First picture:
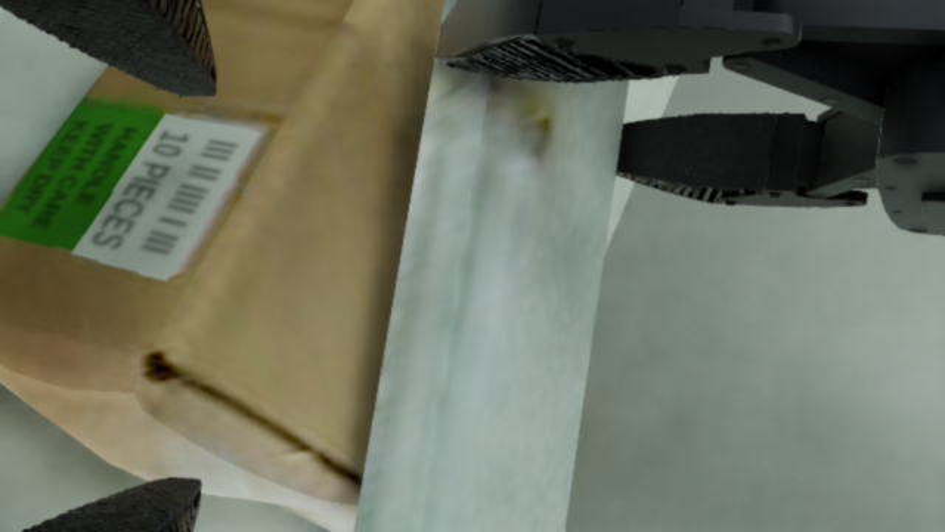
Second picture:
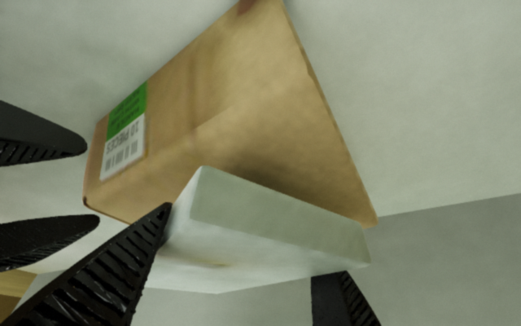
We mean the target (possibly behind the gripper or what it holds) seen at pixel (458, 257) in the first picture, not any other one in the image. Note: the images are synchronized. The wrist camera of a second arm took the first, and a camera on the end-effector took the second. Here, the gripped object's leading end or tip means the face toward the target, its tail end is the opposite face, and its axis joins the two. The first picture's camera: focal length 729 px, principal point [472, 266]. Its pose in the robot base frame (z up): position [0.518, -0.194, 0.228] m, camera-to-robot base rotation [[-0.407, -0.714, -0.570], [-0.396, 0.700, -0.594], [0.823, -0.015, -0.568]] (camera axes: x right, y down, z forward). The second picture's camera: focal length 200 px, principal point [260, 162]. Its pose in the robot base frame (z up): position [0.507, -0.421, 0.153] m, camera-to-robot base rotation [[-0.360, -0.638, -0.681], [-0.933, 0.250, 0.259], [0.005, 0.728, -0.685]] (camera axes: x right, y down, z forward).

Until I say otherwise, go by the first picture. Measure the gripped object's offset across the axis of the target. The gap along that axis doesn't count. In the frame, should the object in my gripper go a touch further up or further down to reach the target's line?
up

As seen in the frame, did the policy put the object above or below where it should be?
Below

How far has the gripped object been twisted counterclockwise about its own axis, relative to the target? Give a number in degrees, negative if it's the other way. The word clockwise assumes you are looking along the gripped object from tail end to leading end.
24

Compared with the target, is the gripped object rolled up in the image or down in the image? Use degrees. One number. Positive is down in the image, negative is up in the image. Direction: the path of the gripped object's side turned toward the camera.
24

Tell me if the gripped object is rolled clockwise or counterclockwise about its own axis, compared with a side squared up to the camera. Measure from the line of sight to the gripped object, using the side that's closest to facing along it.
clockwise

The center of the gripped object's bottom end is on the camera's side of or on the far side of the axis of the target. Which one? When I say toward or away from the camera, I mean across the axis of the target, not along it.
camera's side

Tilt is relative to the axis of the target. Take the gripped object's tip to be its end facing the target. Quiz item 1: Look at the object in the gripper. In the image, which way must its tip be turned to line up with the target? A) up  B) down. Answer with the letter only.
B

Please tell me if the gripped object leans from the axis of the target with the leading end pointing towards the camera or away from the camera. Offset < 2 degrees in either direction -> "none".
none

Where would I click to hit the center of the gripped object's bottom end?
[484, 270]

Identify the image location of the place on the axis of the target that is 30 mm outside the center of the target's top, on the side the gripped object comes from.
[530, 255]

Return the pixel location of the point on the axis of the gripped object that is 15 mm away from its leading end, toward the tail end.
[524, 274]

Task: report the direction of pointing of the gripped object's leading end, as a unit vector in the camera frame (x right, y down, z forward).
[-0.82, -0.08, 0.56]

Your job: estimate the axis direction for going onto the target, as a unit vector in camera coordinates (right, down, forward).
[-0.82, 0.02, 0.57]

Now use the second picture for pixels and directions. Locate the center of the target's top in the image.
[241, 218]

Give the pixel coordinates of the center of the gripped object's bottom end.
[216, 245]

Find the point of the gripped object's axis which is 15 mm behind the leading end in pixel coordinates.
[213, 267]

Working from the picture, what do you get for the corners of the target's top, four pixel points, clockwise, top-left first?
[83, 208], [308, 80], [377, 227], [220, 263]

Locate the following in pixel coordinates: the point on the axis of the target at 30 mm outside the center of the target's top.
[239, 256]

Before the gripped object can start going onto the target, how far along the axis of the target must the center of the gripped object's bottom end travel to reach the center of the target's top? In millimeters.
22.5 mm

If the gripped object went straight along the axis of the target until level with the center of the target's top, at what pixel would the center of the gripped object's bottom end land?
[220, 217]

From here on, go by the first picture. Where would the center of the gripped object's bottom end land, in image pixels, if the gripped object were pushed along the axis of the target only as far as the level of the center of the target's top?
[430, 271]
